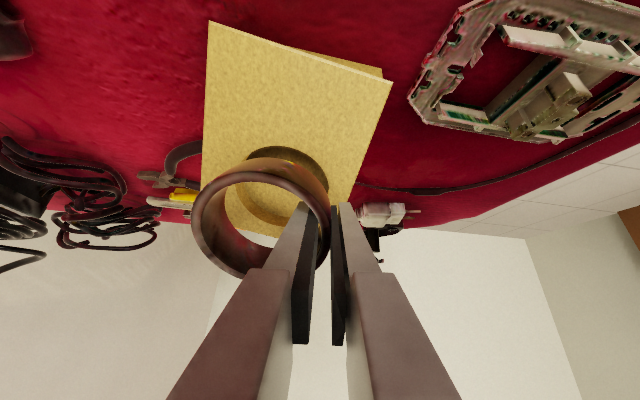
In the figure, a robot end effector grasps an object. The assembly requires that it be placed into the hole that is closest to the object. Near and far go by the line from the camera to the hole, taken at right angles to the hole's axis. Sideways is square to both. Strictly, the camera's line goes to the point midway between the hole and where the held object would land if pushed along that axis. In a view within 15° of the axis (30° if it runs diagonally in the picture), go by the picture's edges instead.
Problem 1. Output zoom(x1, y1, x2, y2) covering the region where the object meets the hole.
zoom(160, 80, 360, 280)
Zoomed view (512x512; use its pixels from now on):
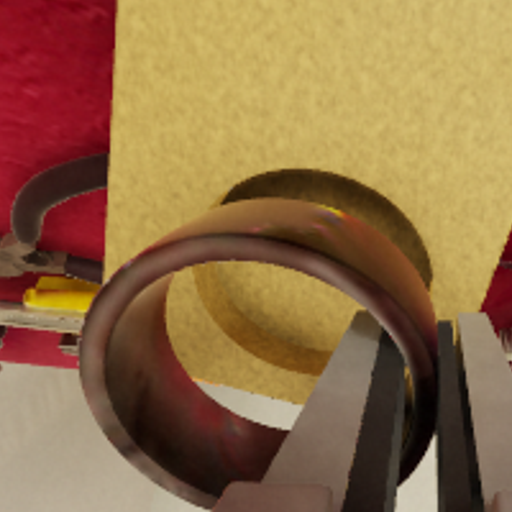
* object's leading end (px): [290, 334]
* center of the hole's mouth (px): [312, 280]
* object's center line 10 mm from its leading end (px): [273, 366]
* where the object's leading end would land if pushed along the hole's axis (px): [320, 270]
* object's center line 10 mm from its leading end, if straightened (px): [273, 369]

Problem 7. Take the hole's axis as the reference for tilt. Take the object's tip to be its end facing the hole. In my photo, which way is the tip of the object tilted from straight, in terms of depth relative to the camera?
Away from the camera

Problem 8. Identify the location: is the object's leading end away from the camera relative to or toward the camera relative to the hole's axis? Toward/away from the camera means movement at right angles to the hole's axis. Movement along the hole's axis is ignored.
toward

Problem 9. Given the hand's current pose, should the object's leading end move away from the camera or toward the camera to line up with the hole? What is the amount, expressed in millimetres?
2.7 mm away

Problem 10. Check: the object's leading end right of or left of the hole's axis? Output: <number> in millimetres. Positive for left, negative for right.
-0.5
